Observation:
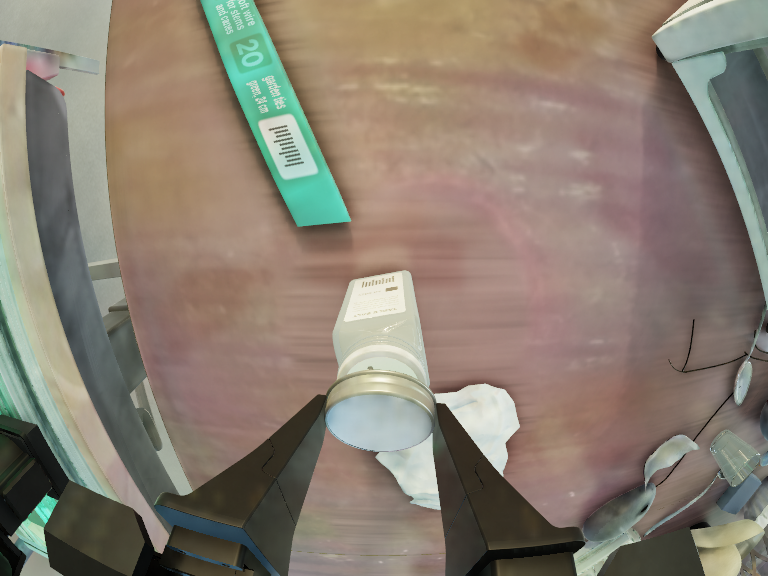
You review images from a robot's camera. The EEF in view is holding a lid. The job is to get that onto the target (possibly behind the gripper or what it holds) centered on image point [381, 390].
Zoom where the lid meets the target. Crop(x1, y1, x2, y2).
crop(280, 330, 470, 520)
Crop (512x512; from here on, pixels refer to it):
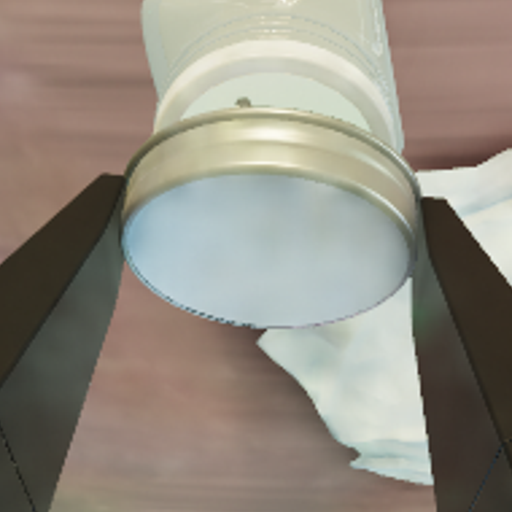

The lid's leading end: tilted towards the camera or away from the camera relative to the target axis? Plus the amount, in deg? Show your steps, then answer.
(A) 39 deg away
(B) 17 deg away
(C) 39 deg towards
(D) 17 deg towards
If it were straight, the lid would be seen about 36° from end-on
It's seen about 53° from end-on
Its tail end leans 53 - 36 = 17° away from the camera, so its leading end points towards the camera
Final answer: D
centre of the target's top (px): (272, 164)
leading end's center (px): (271, 201)
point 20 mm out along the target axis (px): (269, 242)
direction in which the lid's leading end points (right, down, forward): [0.05, -0.58, 0.81]
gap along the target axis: 10.0 mm
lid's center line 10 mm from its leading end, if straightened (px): (270, 242)
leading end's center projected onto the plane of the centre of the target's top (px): (273, 164)
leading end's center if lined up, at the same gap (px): (270, 201)
